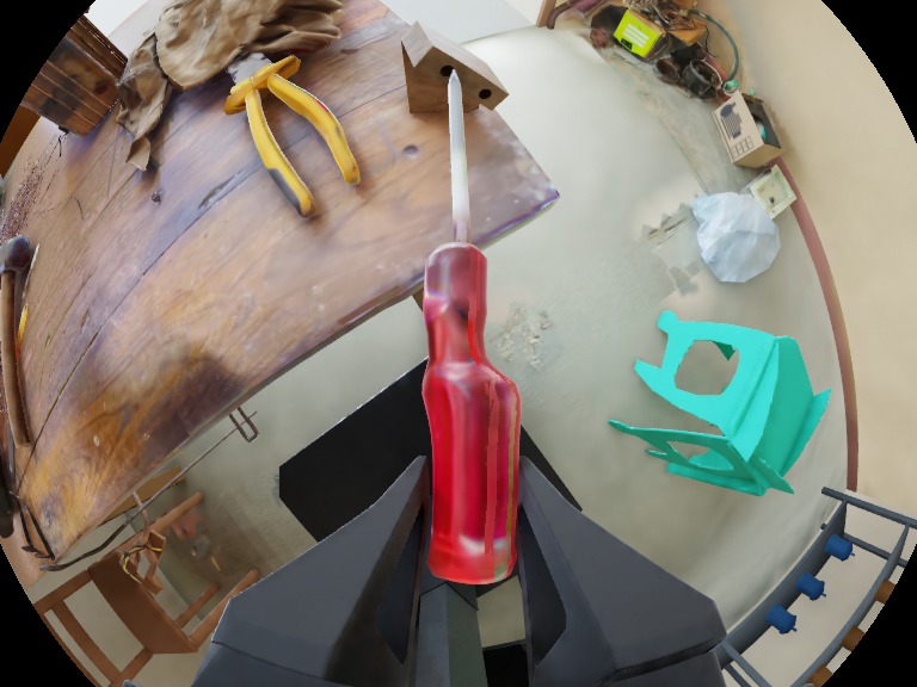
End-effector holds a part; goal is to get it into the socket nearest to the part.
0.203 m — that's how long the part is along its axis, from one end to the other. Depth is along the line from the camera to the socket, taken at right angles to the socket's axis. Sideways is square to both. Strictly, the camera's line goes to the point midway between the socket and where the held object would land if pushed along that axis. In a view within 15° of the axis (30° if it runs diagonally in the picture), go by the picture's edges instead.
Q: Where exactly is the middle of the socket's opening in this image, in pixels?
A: (447, 71)
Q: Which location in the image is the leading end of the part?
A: (453, 71)
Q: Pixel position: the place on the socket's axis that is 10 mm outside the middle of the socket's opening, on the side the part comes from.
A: (452, 80)
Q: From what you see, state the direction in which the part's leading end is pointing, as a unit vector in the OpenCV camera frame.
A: [-0.02, -0.99, 0.15]
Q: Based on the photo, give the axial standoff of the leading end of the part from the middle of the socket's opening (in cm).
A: 0.18
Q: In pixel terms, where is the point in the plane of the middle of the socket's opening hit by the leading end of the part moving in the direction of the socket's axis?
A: (452, 69)
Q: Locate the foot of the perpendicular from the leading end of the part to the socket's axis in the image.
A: (448, 72)
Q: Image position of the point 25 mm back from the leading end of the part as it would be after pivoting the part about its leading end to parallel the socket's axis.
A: (469, 97)
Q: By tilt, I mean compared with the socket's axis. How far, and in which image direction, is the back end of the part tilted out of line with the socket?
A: 16° to the left
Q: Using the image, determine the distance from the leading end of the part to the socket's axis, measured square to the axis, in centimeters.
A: 0.27
